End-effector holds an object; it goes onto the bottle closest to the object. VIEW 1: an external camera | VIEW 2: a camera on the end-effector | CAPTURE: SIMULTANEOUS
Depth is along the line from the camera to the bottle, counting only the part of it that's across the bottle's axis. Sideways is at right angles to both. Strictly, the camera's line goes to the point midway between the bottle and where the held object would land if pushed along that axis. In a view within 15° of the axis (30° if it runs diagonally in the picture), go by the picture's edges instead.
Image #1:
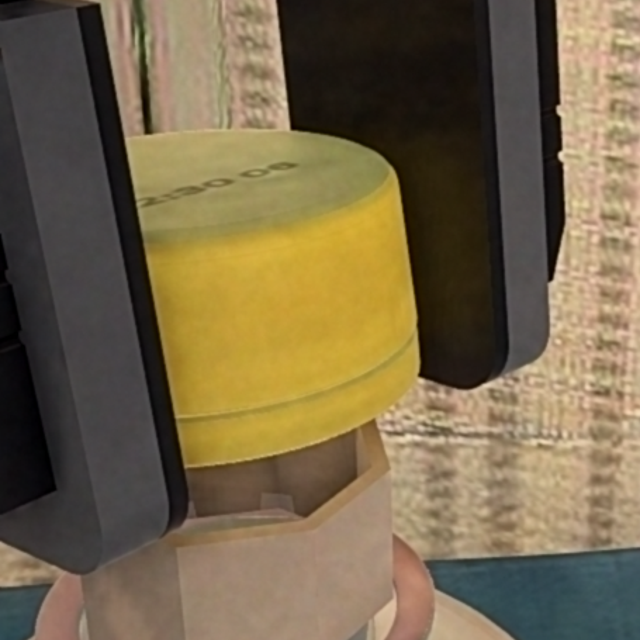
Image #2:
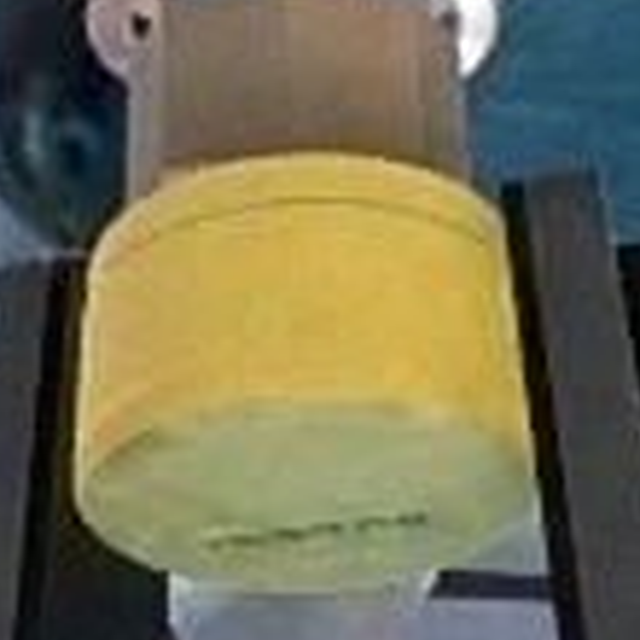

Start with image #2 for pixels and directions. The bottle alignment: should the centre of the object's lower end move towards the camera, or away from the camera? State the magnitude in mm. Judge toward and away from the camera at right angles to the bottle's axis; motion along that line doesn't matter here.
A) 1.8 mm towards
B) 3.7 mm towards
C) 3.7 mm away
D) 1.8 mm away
D
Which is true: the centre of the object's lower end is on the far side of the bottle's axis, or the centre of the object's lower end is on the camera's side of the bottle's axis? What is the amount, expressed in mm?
Camera's side, 1.8 mm
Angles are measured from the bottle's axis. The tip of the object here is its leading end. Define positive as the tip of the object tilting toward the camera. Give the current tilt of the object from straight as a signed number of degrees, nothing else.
-10
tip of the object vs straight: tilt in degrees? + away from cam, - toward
+10°
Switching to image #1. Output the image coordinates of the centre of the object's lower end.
[223, 385]
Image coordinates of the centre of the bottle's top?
[230, 453]
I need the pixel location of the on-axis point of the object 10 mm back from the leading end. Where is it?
[204, 266]
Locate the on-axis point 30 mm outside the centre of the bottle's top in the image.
[204, 102]
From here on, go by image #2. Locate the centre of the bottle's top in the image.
[299, 219]
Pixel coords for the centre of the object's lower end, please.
[309, 278]
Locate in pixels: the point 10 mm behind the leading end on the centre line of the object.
[312, 406]
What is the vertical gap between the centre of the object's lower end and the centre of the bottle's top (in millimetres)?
5.2 mm
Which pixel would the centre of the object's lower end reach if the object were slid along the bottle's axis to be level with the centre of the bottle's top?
[307, 209]
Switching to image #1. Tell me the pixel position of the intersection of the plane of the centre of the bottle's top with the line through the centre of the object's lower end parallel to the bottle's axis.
[227, 440]
